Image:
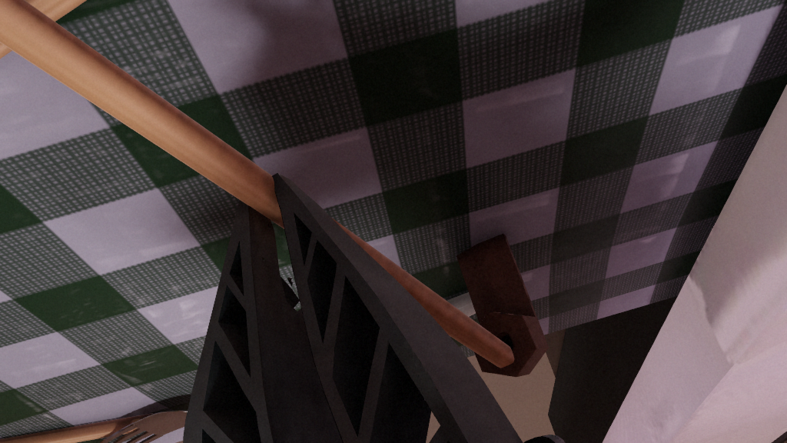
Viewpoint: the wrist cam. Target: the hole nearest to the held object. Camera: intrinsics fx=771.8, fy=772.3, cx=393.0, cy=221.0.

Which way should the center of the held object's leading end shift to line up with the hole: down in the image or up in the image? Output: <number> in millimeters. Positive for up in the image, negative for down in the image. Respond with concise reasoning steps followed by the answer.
Leading end at x=505, y=357, hole at x=501, y=343
Gap along the axis ≈ 11.2 mm
Pushed straight in, it lands at x=513, y=356
Its miss has a component of 12.6 px down in the image
Scale that way ≈ 3.19 px/mm
Offset = 12.6 / 3.19 = 3.9 mm
Answer: 3.9
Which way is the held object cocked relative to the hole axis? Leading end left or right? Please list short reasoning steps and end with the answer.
Leading end at x=505, y=357
50 mm back along its center line: x=434, y=309
If it were straight, that would be at x=455, y=363
The difference has a component of 23.0 px left
At about 3.84 px/mm, that's 23.0 / 3.84 = 6.0 mm
Its tail end leans asin(6.0 / 50) = 7° that way, so its leading end points right
Answer: right
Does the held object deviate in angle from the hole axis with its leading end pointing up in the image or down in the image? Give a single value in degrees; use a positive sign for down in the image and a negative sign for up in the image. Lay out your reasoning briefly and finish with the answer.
Leading end at x=505, y=357
50 mm back along its center line: x=434, y=309
If it were straight, that would be at x=455, y=363
The difference has a component of 53.4 px up in the image
At about 4.09 px/mm, that's 53.4 / 4.09 = 13.1 mm
Its tail end leans asin(13.1 / 50) = 15° that way, so its leading end points down in the image
Answer: 15
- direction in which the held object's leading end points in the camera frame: [0.47, 0.38, 0.80]
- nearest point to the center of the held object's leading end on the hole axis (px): x=492, y=344
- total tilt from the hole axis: 17°
